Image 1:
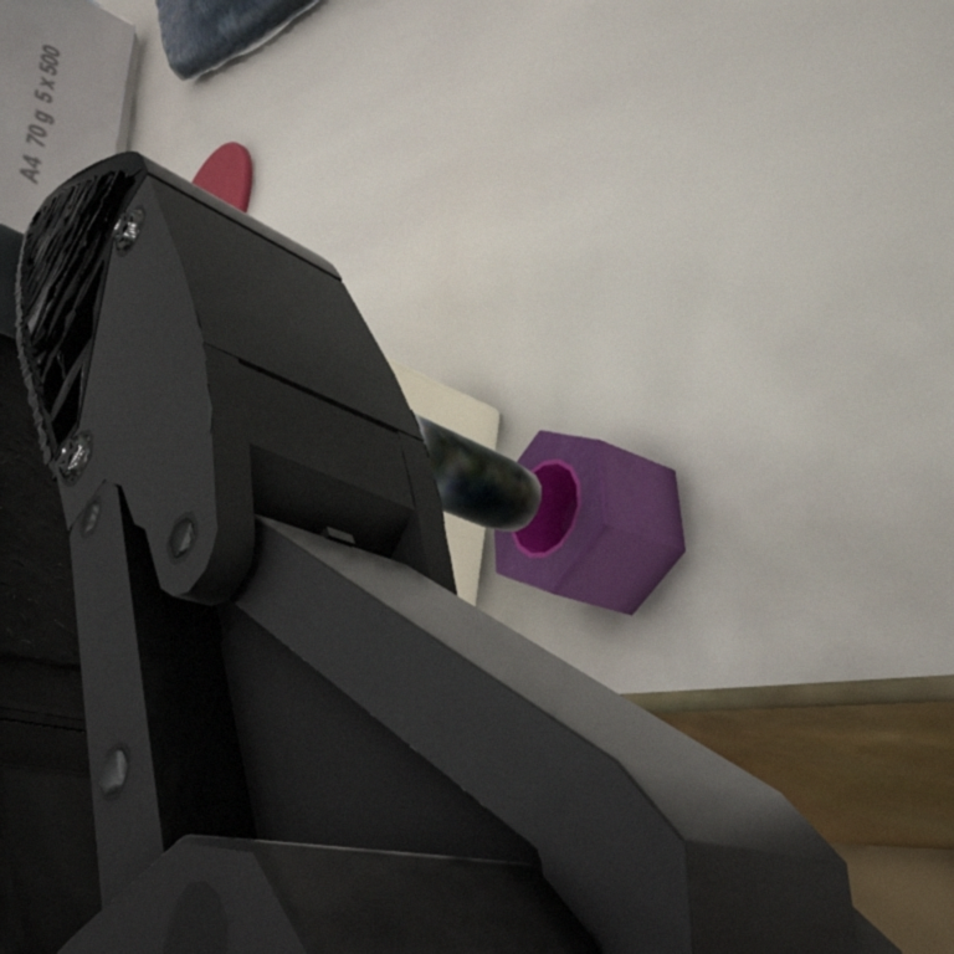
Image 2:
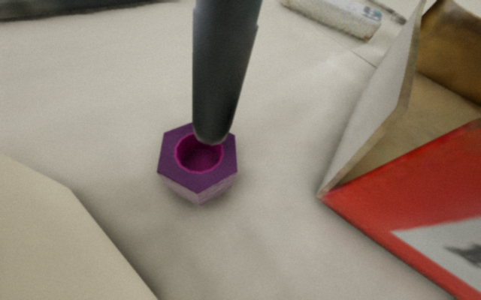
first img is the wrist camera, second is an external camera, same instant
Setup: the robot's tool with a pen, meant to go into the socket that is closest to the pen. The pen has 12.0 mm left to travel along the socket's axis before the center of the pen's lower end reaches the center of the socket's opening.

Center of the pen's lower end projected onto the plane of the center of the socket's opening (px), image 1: (558, 515)

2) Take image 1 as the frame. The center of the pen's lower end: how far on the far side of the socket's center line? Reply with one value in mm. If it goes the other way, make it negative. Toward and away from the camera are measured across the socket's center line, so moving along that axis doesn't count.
-5

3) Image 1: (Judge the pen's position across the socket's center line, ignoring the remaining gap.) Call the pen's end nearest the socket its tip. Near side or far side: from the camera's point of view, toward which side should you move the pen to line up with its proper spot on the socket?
Far side
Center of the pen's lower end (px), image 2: (210, 133)

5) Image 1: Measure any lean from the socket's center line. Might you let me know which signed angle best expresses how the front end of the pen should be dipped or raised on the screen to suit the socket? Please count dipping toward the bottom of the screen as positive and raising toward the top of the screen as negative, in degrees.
-3°
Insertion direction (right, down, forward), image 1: [0.76, 0.26, 0.59]

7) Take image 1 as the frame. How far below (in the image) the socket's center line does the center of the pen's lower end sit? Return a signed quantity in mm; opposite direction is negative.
0
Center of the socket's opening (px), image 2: (199, 151)
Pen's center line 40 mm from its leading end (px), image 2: (224, 29)
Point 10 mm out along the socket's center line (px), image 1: (512, 497)
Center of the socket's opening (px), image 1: (544, 508)
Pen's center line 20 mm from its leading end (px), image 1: (456, 474)
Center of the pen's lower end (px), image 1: (519, 502)

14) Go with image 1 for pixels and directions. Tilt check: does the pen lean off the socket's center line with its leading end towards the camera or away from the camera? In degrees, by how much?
Away, 7 degrees

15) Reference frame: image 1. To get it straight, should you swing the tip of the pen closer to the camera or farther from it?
closer
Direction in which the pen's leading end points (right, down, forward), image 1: [0.67, 0.30, 0.68]
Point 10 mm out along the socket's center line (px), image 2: (198, 139)
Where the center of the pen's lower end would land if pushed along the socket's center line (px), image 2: (210, 147)
